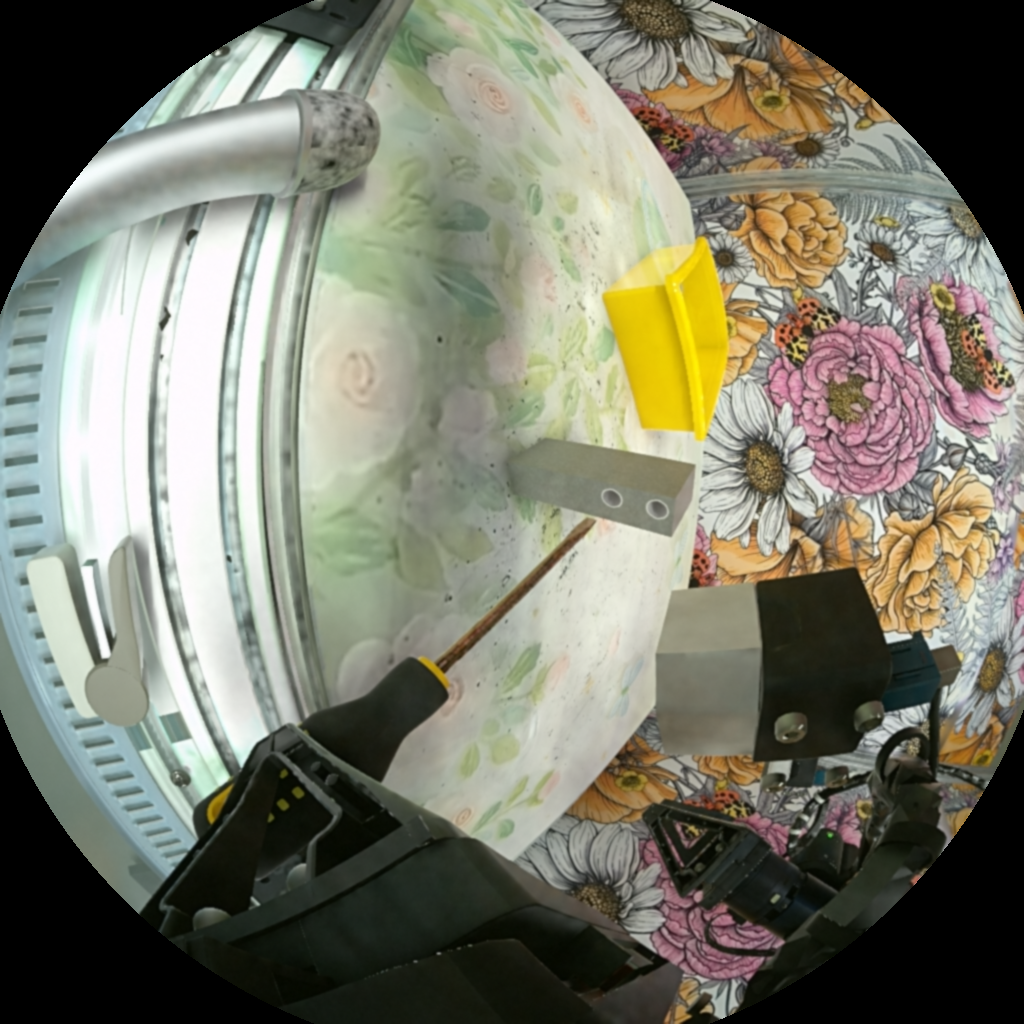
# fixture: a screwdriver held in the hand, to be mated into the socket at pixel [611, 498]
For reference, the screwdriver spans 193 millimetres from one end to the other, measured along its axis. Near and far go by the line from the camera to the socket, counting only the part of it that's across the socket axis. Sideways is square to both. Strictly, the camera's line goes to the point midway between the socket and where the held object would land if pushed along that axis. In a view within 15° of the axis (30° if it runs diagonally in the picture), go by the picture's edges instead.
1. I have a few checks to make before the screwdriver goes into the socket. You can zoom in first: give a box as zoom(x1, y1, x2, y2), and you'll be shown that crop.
zoom(520, 430, 670, 580)
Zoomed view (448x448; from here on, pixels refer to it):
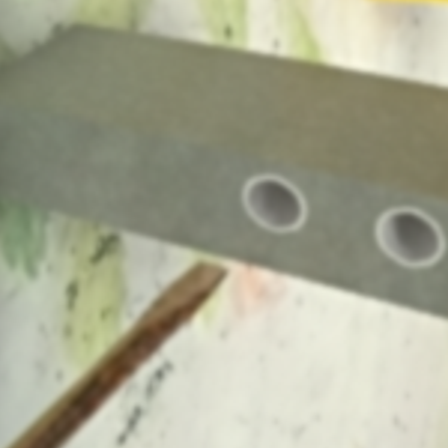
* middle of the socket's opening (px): [274, 203]
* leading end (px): [214, 266]
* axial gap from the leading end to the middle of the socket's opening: 33 mm
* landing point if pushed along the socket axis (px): [301, 172]
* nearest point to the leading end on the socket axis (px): [186, 298]

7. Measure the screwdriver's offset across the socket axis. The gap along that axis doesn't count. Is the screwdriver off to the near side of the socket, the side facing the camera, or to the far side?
near
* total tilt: 1°
